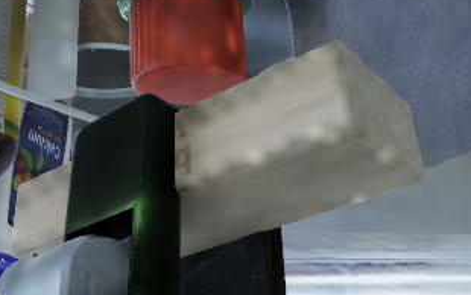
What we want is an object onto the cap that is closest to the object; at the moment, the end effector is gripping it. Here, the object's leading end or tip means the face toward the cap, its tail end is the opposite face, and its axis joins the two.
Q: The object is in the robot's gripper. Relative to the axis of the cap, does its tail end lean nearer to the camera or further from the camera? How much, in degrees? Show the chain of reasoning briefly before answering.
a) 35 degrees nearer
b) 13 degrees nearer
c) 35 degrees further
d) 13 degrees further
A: If it were straight, the object would be seen about 74° from end-on
It's seen about 61° from end-on
Its tail end leans 74 - 61 = 13° nearer to the camera, so its leading end points further from the camera
Final answer: b
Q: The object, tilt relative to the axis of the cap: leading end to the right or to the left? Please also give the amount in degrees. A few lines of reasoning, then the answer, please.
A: Leading end at (191, 145)
10 mm back along its center line: (192, 194)
If it were straight, that would be at (192, 197)
The difference has a component of 0.3 px to the right
At about 5.48 px/mm, that's 0.3 / 5.48 = 0.1 mm
Its tail end leans asin(0.1 / 10) = 1° that way, so its leading end points to the left
Final answer: 1 degree left
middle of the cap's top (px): (188, 87)
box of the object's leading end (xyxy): [15, 29, 407, 216]
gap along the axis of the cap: 11.9 mm
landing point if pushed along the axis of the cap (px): (189, 86)
